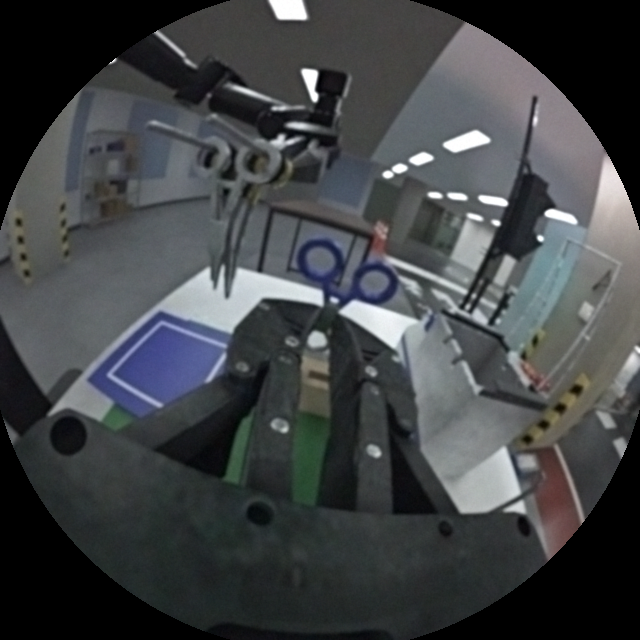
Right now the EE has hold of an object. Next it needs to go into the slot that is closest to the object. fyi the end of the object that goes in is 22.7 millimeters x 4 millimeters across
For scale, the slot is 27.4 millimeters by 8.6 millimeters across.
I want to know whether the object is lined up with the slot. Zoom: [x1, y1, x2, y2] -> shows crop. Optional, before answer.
[190, 240, 380, 430]
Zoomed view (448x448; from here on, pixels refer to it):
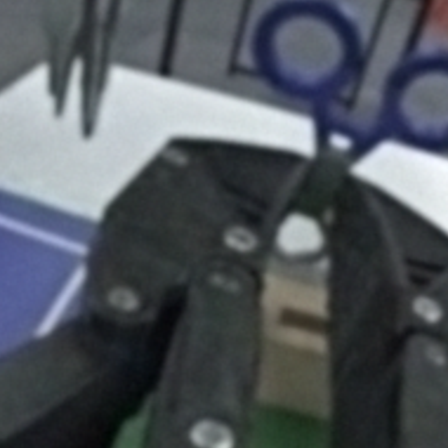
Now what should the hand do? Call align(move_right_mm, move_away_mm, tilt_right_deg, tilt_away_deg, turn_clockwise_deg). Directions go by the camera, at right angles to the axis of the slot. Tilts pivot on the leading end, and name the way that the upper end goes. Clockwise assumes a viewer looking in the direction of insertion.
align(18.0, -7.7, -6, 4, -1)
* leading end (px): [284, 261]
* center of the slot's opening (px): [321, 325]
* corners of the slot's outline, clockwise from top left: [281, 304], [362, 326], [361, 345], [277, 323]
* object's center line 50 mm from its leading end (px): [344, 135]
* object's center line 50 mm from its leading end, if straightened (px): [328, 121]
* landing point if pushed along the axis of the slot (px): [274, 291]
